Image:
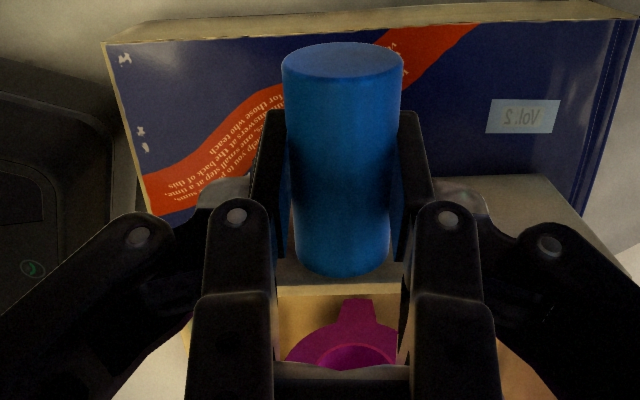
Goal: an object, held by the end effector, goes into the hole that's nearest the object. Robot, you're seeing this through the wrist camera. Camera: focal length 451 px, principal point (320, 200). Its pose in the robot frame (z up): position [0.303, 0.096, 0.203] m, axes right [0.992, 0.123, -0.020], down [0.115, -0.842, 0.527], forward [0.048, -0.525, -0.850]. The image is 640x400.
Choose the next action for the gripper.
Tilt the object's rear end 3.9° left and 3.2° away from the camera, pivoting on its leading end. Move the object 2.3 mm towards the camera. Then slide it straight in.
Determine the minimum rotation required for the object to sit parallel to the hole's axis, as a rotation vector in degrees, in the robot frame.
[-3, -1, 4]
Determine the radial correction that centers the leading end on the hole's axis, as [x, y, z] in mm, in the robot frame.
[-0.1, 0.0, 2.3]
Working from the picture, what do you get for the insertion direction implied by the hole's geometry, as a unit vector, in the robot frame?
[0.22, -0.98, 0.00]
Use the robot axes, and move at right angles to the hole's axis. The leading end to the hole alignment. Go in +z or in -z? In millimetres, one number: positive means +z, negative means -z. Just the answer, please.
2.3
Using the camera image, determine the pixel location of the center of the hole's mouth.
(353, 378)
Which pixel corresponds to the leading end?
(341, 248)
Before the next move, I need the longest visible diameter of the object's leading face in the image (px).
93 px
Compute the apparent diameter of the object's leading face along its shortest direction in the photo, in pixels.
62 px
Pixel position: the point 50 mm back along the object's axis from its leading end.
(341, 97)
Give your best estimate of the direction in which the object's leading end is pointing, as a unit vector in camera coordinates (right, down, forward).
[0.03, 0.82, 0.57]
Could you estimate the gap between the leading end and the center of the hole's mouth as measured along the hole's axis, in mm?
60.8 mm
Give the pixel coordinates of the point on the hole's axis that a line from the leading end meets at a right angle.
(341, 252)
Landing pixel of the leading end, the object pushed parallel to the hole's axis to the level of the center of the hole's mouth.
(353, 372)
